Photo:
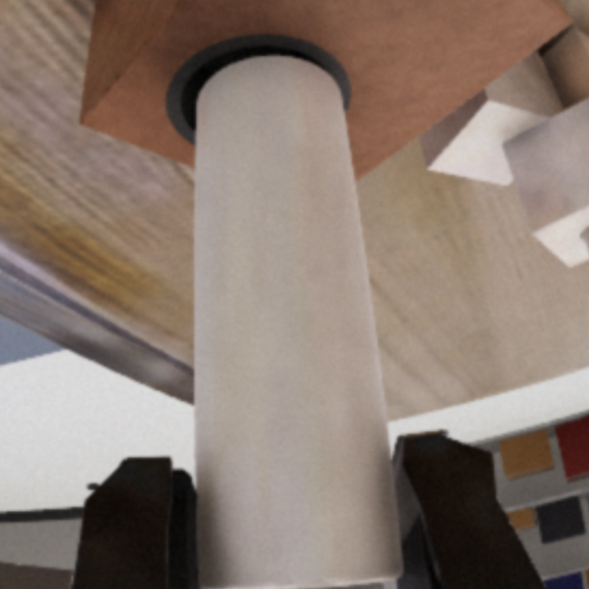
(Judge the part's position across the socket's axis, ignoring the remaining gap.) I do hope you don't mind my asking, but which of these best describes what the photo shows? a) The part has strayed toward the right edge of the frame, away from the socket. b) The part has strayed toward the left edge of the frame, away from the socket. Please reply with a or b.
a

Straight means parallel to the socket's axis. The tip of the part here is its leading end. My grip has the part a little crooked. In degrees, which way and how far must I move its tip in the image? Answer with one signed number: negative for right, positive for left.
2°

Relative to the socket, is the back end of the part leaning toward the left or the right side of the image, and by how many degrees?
Toward the left side, 2 degrees
